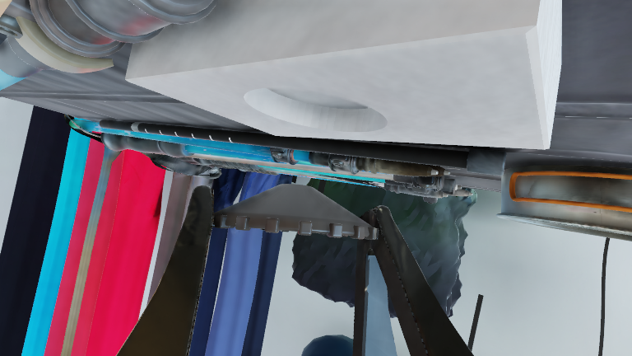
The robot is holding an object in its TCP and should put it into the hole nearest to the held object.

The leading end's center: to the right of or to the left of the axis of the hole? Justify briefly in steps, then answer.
Leading end at (296, 186), hole at (315, 113)
Gap along the axis ≈ 24.7 mm
Pushed straight in, it lands at (309, 112)
Its miss has a component of 6.0 px left
Scale that way ≈ 3.04 px/mm
Offset = 6.0 / 3.04 = 2.0 mm
So: left
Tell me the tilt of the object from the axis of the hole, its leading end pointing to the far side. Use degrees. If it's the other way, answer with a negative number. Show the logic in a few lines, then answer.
If it were straight, the object would be seen about 89° from end-on
It's seen about 83° from end-on
Its tail end leans 89 - 83 = 6° to the near side, so its leading end points to the far side
So: 6
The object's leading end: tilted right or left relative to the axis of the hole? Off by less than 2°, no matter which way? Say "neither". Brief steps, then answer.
Leading end at (296, 186)
10 mm back along its center line: (293, 217)
If it were straight, that would be at (290, 216)
The difference has a component of 2.9 px right
At about 3.1 px/mm, that's 2.9 / 3.1 = 0.9 mm
Its tail end leans asin(0.9 / 10) = 5° that way, so its leading end points left
So: left
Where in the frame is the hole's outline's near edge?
(320, 92)
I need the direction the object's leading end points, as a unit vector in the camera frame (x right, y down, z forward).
[0.08, -0.98, 0.16]
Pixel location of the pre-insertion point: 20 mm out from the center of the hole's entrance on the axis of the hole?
(304, 173)
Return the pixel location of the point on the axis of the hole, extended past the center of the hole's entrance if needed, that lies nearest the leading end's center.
(302, 187)
